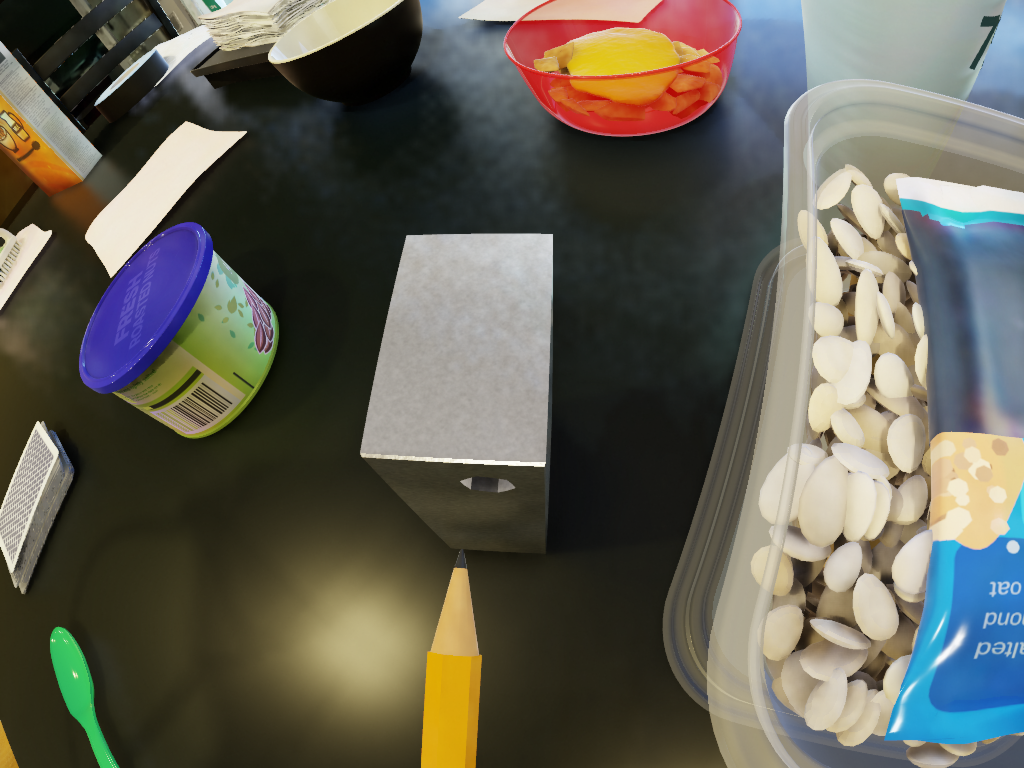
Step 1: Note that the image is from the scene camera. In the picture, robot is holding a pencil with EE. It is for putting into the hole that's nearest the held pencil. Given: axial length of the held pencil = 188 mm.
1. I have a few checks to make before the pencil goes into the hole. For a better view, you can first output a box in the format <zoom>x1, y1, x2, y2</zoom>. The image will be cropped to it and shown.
<zoom>270, 328, 710, 768</zoom>
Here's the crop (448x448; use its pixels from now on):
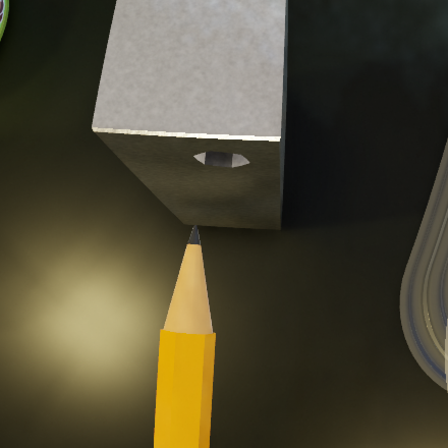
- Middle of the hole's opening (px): [221, 159]
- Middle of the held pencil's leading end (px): [195, 225]
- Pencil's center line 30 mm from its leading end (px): [182, 421]
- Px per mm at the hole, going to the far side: 1.6
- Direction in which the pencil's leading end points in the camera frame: [0.05, -0.91, 0.41]
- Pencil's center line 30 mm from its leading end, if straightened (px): [179, 423]
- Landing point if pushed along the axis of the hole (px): [203, 139]
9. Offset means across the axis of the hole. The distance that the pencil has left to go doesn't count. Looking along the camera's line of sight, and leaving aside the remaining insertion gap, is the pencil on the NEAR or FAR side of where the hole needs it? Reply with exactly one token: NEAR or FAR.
NEAR
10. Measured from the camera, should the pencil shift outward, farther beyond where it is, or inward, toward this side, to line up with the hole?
Outward
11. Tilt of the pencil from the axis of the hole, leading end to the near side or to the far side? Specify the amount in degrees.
Near side, 2.7 degrees
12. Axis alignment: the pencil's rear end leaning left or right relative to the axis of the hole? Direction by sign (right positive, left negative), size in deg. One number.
+0.9
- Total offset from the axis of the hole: 10.9 mm
